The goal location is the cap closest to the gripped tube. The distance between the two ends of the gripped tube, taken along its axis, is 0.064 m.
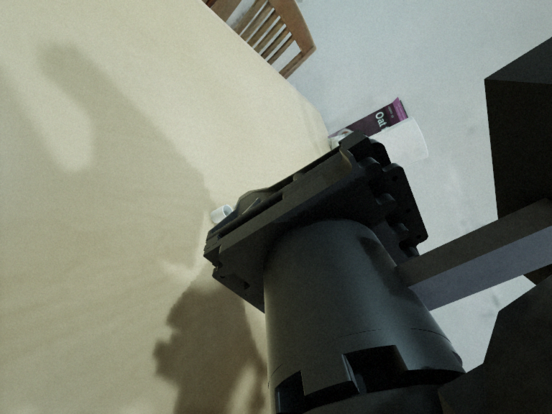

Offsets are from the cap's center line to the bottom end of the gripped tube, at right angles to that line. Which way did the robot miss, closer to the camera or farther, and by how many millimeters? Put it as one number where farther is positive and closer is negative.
-6.9 mm
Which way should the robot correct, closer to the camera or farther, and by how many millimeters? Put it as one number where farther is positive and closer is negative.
+6.9 mm
